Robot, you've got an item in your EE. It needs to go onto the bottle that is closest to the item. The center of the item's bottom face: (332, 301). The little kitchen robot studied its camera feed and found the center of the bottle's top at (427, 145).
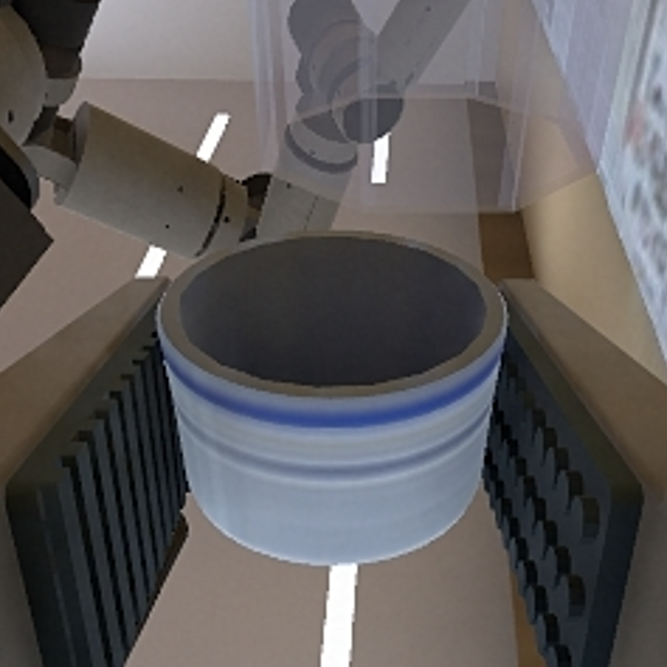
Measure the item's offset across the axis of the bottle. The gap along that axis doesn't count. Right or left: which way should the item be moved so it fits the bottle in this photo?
right
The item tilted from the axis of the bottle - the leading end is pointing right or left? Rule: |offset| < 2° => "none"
none
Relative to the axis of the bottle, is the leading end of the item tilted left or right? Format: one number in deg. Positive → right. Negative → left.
1
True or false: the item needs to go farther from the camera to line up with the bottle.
False
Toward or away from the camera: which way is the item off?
Away from the camera
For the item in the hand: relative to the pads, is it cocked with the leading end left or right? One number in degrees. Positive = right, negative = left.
0
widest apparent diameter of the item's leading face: 351 px
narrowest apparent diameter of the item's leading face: 173 px
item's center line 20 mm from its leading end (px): (334, 464)
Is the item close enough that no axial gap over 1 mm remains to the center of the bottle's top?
no
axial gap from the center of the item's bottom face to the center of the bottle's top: 14.8 mm
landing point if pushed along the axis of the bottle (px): (328, 138)
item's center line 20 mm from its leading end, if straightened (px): (336, 463)
